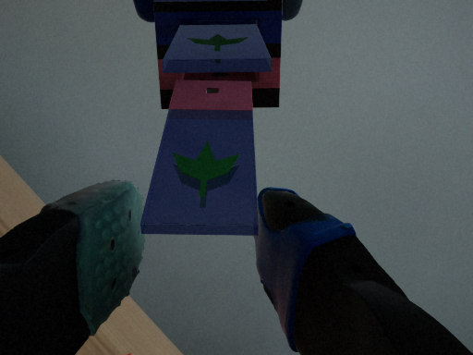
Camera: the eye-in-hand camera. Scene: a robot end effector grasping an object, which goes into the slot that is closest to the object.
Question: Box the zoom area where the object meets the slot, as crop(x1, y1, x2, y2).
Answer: crop(50, 0, 330, 280)
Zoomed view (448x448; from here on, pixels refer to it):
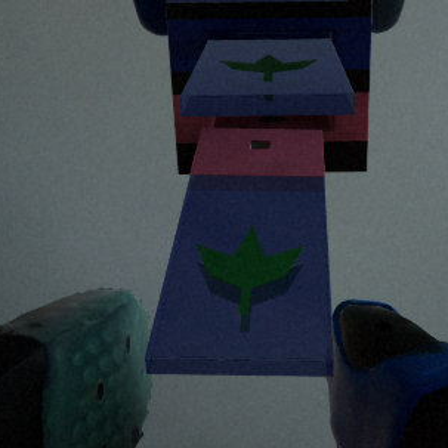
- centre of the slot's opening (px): x=272, y=117

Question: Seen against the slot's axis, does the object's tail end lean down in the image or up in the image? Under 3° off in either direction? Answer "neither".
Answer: down

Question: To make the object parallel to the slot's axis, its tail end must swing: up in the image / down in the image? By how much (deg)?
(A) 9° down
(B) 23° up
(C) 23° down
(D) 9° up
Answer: D

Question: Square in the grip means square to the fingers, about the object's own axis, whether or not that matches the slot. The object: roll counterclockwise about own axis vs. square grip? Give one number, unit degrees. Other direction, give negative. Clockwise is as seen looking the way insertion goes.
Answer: 0
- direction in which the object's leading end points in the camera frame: [0.00, -0.57, 0.82]
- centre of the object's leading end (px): x=262, y=135

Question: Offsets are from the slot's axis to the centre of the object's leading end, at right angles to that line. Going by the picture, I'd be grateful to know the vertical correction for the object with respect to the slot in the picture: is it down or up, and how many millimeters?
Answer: Up, 2 mm

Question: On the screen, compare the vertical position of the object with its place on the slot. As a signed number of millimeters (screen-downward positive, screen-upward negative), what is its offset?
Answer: +2 mm
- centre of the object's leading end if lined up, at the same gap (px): x=271, y=128
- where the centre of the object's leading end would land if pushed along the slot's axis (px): x=263, y=124

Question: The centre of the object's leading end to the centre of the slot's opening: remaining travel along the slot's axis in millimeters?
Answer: Can't tell exactly from nearly end-on: about 5 to 25 mm. A look from the side would settle it.

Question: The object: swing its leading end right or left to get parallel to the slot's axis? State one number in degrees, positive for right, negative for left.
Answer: -1

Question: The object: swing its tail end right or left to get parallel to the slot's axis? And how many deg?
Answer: right, 1°
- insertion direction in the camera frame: [-0.02, -0.43, 0.90]
